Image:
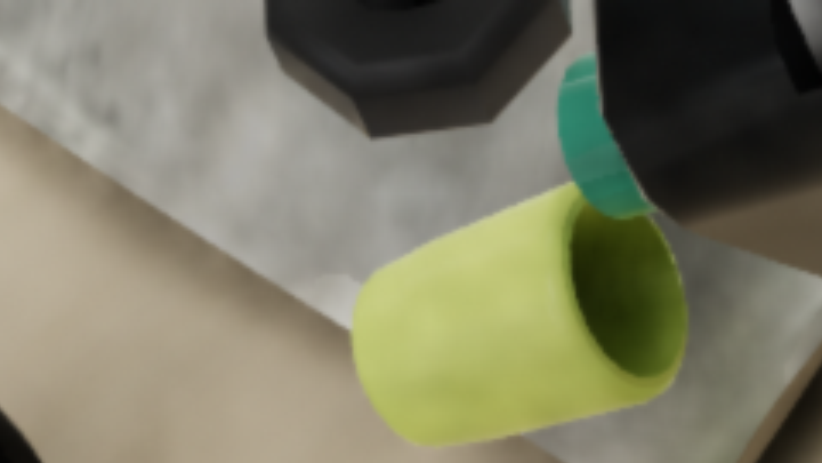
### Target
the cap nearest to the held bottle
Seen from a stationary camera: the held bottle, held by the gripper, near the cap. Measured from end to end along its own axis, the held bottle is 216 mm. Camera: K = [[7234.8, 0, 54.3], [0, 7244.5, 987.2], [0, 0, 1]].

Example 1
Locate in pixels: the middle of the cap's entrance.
[626, 286]
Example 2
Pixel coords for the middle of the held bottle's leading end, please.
[607, 136]
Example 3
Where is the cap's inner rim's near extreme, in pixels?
[576, 304]
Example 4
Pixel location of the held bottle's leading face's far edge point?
[653, 121]
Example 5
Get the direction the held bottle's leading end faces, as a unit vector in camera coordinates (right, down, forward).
[-0.75, 0.14, 0.64]
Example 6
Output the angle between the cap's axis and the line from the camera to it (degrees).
57
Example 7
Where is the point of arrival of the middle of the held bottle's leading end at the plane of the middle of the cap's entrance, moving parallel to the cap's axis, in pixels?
[571, 148]
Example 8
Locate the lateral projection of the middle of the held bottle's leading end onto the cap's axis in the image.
[662, 275]
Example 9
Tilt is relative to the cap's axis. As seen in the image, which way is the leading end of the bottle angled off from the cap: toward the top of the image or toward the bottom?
top
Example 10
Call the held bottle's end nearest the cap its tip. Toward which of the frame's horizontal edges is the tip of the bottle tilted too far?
Toward the top edge
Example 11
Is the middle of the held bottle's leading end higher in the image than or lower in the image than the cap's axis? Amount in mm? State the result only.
7.6 mm higher
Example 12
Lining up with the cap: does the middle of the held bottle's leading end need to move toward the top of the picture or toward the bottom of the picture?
down
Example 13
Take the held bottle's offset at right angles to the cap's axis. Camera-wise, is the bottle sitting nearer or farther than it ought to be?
nearer
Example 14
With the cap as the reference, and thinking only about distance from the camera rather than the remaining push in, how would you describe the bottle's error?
Closer to the camera than the target
